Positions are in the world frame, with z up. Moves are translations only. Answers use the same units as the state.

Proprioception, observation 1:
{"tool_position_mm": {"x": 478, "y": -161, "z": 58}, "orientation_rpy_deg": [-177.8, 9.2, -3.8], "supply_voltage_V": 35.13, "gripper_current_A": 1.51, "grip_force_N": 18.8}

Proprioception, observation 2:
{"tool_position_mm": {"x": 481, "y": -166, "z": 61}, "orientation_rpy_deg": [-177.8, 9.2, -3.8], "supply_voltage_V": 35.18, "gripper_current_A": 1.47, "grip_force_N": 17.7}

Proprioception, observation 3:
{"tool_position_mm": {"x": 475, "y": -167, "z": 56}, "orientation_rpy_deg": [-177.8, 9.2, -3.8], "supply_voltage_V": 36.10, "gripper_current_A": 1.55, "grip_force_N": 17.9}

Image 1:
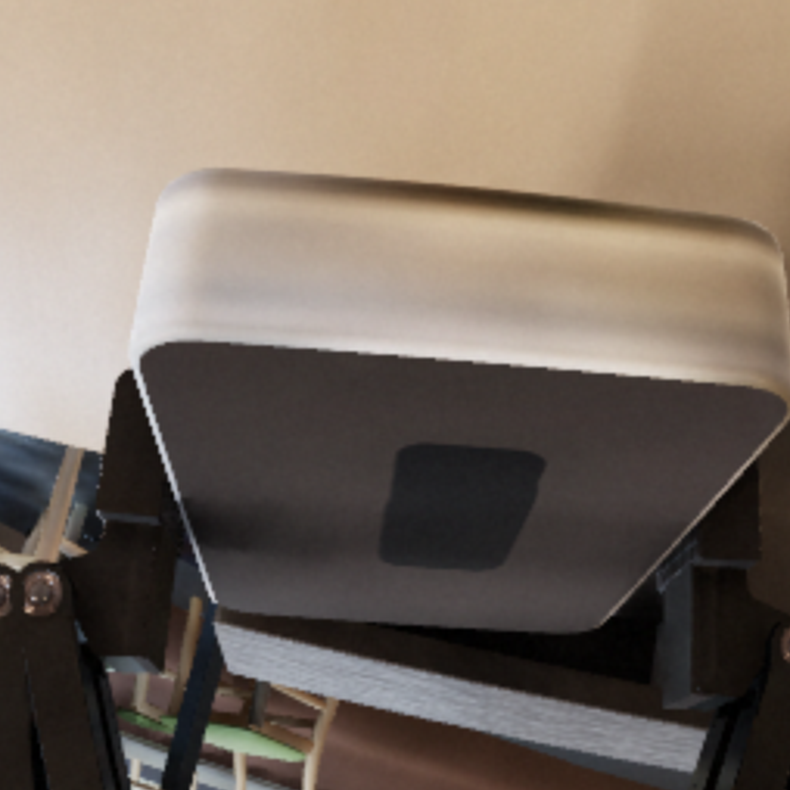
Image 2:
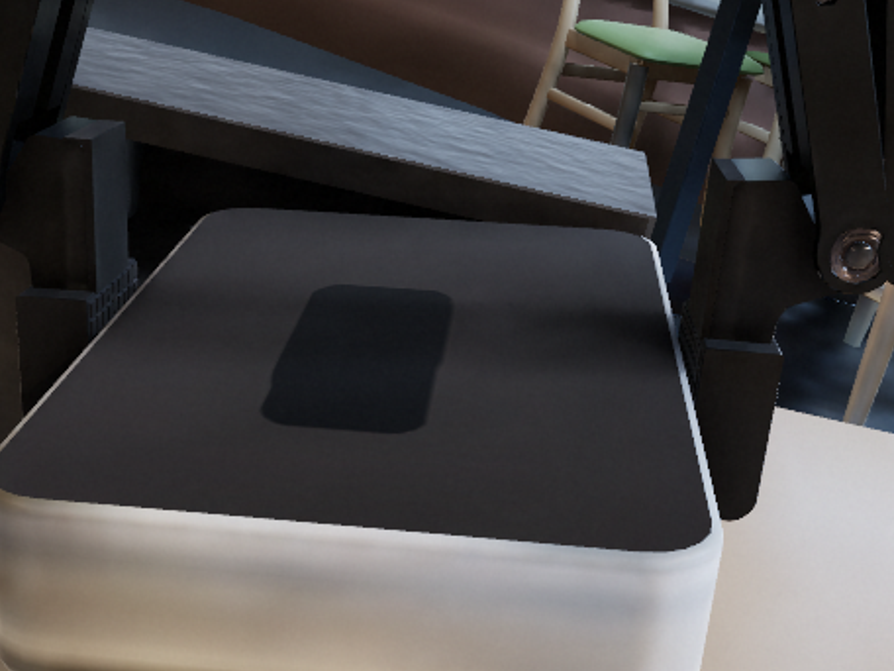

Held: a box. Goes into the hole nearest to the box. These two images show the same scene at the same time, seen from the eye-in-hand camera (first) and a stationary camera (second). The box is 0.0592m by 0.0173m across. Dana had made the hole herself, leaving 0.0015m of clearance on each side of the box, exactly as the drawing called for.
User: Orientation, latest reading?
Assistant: [-177.8, 9.2, -3.8]

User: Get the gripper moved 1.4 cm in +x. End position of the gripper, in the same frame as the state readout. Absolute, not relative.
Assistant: {"x": 489, "y": -167, "z": 56}
